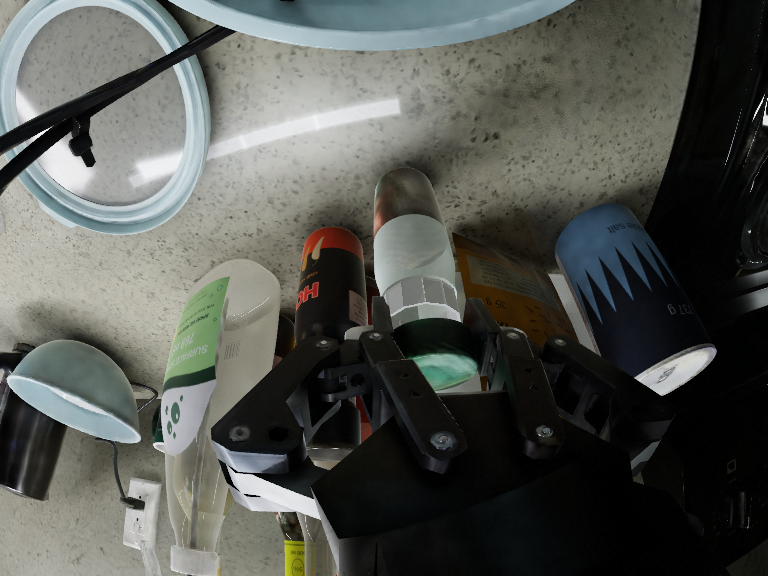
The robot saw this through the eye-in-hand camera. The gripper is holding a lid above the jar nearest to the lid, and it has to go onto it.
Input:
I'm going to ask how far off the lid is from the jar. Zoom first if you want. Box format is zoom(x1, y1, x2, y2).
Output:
zoom(350, 250, 520, 420)
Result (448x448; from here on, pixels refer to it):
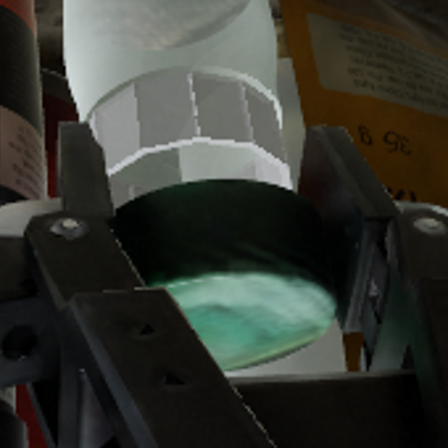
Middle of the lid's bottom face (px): (208,241)
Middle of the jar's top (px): (190,200)
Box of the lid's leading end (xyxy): [90, 175, 323, 295]
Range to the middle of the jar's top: 16.3 cm
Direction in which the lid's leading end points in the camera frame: [-0.03, -0.78, 0.62]
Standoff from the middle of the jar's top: 4.9 mm
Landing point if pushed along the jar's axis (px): (204,218)
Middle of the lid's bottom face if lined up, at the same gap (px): (194,224)
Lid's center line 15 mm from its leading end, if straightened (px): (218,318)

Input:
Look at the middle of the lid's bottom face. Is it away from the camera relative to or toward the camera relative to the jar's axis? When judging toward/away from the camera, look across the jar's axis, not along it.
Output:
Away

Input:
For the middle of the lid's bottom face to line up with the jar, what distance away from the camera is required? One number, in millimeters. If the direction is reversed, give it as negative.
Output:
-6.5

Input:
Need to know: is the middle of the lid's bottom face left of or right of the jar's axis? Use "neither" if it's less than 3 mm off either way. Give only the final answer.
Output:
neither

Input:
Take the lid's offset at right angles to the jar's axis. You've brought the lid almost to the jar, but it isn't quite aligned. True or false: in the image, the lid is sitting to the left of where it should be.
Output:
False
